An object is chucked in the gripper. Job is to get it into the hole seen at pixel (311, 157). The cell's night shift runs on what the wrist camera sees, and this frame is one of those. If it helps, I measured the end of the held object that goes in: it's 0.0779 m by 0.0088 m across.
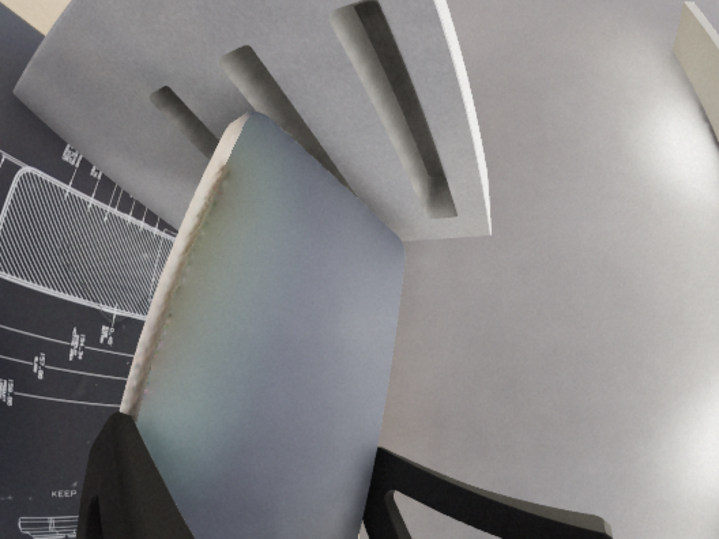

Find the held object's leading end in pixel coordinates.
(335, 188)

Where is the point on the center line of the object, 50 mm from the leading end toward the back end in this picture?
(297, 352)

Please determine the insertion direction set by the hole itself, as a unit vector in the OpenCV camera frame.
[0.17, -0.85, 0.51]

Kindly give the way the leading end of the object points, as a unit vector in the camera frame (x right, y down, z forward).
[0.18, -0.84, 0.51]

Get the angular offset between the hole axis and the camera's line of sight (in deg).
52°

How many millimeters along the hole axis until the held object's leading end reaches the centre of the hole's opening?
4.1 mm

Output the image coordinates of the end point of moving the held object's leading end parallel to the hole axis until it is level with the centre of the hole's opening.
(338, 178)

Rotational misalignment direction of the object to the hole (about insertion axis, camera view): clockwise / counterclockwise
counterclockwise

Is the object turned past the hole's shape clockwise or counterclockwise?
counterclockwise

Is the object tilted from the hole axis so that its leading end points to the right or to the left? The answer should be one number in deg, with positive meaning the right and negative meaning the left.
+1

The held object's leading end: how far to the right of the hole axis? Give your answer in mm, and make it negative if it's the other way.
+9.7

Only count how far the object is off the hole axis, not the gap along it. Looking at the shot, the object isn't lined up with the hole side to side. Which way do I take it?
Left

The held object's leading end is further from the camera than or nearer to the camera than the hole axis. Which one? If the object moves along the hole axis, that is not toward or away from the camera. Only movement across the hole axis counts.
further

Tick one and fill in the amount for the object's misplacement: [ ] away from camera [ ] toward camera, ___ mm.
Away from camera, 7.0 mm

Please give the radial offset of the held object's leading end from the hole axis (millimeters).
12.0 mm
